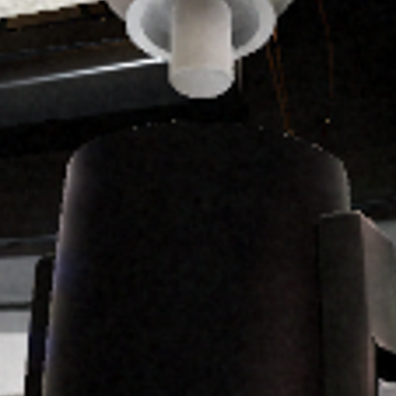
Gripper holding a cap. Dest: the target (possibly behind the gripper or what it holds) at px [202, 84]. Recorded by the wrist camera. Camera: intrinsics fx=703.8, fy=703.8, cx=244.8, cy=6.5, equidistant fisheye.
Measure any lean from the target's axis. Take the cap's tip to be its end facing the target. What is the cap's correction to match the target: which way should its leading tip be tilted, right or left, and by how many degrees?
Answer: Left, 4 degrees
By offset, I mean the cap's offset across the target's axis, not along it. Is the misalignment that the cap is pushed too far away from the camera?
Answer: Yes
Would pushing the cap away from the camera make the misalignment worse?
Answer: Yes
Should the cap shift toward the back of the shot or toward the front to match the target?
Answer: Toward the front
